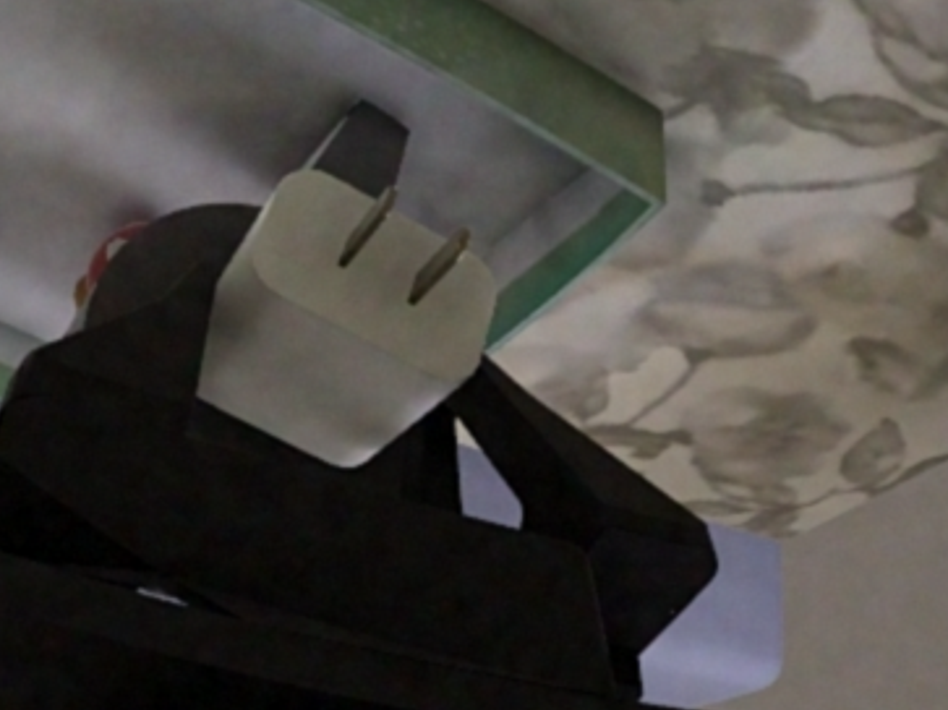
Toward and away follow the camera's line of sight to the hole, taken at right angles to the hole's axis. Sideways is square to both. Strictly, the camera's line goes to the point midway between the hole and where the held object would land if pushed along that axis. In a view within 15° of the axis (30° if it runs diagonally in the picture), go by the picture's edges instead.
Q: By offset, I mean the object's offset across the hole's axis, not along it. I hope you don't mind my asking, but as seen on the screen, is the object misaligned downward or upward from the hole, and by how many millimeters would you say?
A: Downward, 3.7 mm
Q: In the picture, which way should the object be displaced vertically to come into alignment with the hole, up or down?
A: Up
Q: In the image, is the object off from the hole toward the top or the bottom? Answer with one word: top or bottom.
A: bottom
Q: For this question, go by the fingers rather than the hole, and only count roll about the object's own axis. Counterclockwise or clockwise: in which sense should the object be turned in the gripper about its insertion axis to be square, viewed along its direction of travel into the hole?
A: Counterclockwise
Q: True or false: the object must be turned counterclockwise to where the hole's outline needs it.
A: False
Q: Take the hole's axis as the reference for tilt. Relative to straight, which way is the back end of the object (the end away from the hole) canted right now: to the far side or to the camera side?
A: Camera side
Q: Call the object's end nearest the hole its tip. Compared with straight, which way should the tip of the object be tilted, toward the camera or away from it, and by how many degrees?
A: Toward the camera, 3°
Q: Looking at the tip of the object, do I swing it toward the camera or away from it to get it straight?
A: Toward
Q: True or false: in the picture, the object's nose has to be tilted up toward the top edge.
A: True
